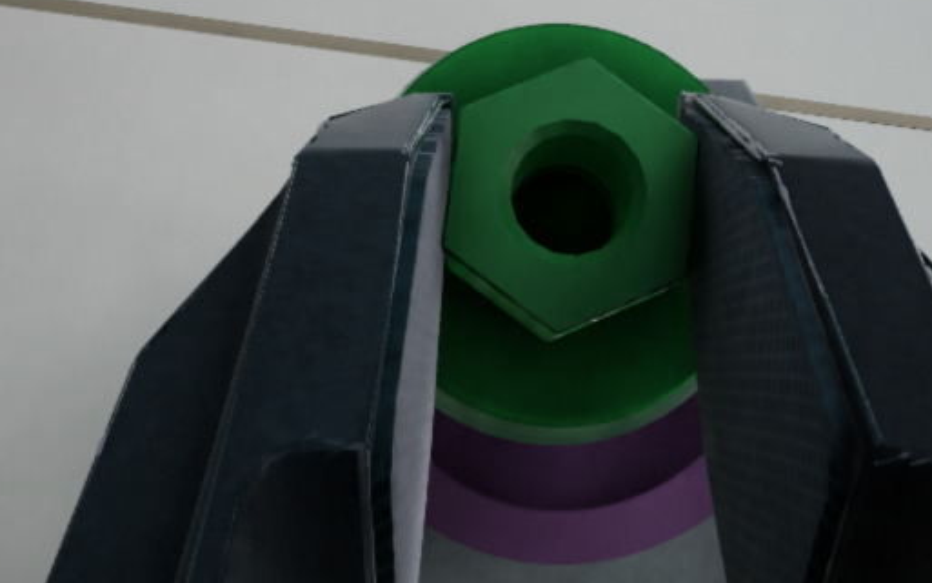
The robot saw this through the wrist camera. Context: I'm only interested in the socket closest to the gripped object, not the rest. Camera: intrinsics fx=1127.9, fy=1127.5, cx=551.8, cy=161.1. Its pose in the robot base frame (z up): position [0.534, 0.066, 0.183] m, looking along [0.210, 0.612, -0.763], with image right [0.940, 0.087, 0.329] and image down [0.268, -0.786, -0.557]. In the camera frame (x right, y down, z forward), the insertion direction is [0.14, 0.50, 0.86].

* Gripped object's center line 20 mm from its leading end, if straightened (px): [523, 123]
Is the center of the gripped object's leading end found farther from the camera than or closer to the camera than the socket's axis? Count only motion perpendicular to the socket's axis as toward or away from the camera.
Farther
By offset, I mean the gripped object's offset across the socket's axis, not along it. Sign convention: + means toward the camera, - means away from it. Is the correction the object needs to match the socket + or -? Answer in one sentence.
The correction is +.
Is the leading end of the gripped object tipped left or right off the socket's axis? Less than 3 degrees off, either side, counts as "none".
Left
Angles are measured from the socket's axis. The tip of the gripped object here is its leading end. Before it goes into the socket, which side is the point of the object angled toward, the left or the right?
It's angled toward the left.
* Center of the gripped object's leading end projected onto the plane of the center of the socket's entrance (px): [576, 295]
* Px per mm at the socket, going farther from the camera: 8.3
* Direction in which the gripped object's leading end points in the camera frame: [-0.06, 0.19, 0.98]
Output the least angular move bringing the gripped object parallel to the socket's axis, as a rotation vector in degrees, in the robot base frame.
[-15, -12, -10]
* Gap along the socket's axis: 16.7 mm
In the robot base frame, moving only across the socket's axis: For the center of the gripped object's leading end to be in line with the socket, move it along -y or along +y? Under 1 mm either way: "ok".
-y
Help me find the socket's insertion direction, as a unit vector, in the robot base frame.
[0.45, 0.14, -0.88]
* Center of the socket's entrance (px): [565, 313]
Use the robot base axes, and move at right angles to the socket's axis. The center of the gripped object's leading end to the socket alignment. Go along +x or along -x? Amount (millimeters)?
-x, 0.9 mm
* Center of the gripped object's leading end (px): [556, 228]
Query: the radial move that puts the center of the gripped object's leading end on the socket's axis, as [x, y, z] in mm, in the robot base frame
[-0.9, -2.2, -0.8]
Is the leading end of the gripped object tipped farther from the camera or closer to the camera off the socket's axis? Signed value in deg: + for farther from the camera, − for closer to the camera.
22
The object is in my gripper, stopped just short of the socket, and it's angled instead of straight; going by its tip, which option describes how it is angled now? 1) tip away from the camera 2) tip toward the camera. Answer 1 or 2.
1
